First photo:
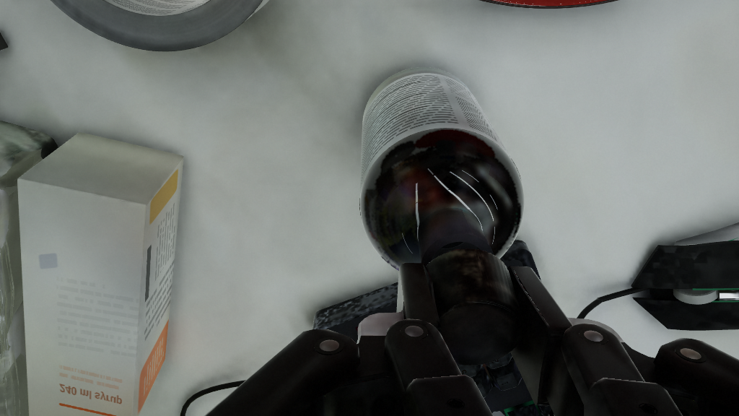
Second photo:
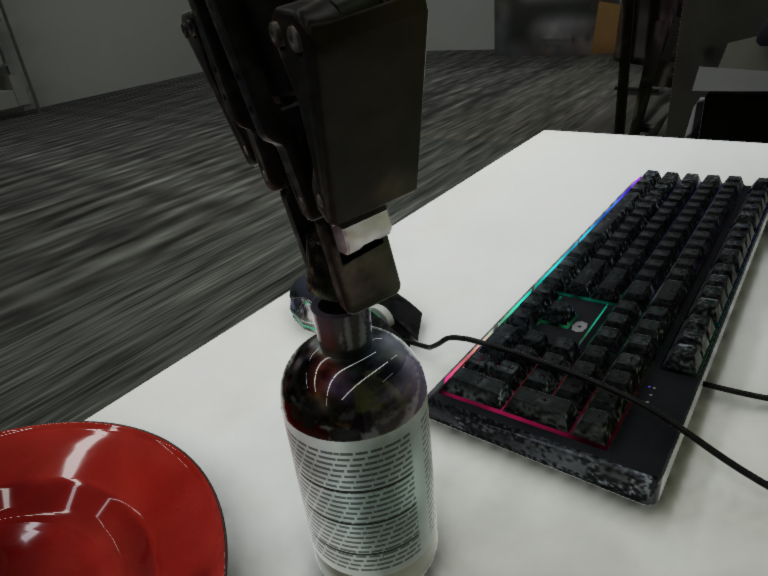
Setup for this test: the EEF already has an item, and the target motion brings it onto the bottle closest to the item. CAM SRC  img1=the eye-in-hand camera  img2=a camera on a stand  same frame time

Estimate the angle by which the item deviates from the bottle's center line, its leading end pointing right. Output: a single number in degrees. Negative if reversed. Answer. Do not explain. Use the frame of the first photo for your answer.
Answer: 2
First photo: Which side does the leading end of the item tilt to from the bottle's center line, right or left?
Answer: Right
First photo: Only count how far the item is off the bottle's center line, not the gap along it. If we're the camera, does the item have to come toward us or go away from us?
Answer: toward us
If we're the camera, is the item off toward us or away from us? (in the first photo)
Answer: away from us
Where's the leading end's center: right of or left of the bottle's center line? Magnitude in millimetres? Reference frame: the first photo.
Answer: 0.2 mm right
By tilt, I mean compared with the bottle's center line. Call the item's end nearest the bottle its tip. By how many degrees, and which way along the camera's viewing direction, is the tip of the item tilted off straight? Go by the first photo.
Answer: 9° toward the camera
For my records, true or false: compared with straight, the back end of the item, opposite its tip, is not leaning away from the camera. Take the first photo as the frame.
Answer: False
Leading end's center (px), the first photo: (463, 282)
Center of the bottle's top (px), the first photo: (457, 265)
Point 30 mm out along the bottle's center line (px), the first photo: (475, 330)
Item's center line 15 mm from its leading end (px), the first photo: (471, 321)
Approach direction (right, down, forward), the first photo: [-0.01, -0.46, 0.89]
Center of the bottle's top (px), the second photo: (340, 302)
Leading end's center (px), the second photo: (342, 287)
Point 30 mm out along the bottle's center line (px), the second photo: (329, 227)
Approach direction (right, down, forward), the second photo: [0.09, 0.88, 0.47]
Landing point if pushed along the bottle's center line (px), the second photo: (344, 299)
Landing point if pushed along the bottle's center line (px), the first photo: (460, 272)
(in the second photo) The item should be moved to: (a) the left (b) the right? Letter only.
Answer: a
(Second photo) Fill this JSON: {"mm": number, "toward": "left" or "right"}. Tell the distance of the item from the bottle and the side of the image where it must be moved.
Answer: {"mm": 1.9, "toward": "left"}
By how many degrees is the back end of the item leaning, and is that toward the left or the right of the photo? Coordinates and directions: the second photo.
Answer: 8°, toward the right.
